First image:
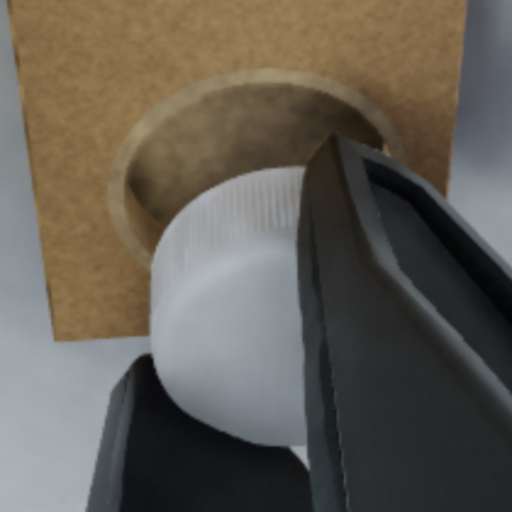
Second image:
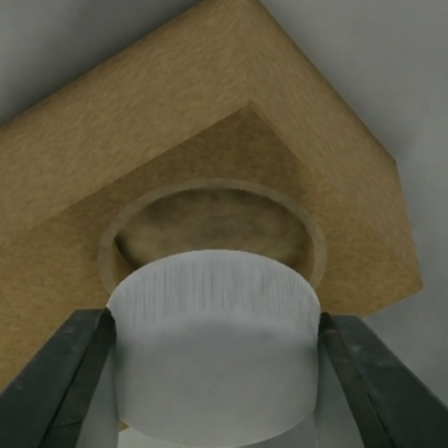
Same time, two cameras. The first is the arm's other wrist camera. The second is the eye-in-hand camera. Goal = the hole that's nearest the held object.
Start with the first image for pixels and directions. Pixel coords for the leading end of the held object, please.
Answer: [291, 276]

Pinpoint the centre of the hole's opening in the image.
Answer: [260, 192]

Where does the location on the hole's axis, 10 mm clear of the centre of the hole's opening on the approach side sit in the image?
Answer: [269, 254]

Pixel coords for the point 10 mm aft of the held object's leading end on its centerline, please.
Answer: [296, 344]

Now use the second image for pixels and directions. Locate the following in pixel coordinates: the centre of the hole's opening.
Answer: [212, 262]

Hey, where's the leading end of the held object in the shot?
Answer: [212, 318]

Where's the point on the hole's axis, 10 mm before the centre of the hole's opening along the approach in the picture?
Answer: [214, 317]

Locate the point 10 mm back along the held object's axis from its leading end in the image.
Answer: [214, 384]

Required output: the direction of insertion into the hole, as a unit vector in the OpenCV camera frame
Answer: [-0.03, -0.63, 0.78]

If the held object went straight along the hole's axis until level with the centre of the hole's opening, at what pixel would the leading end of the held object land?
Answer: [211, 250]

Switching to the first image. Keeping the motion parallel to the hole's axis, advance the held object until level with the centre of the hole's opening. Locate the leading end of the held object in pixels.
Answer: [279, 200]

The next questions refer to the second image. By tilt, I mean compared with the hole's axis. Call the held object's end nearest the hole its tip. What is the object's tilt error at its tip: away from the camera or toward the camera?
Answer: The tip is off by 3.8° toward the camera.

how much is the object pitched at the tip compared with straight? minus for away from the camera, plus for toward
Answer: +3.8°

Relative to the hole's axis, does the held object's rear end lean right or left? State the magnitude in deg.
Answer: right, 0.2 deg

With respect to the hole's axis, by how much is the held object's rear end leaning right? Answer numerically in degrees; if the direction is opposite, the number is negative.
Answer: 0.2

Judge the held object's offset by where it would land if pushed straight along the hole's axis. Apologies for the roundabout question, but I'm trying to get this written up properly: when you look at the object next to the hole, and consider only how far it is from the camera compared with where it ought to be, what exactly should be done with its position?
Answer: Move it farther from the camera

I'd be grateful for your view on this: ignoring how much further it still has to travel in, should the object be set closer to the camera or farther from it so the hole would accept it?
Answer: farther
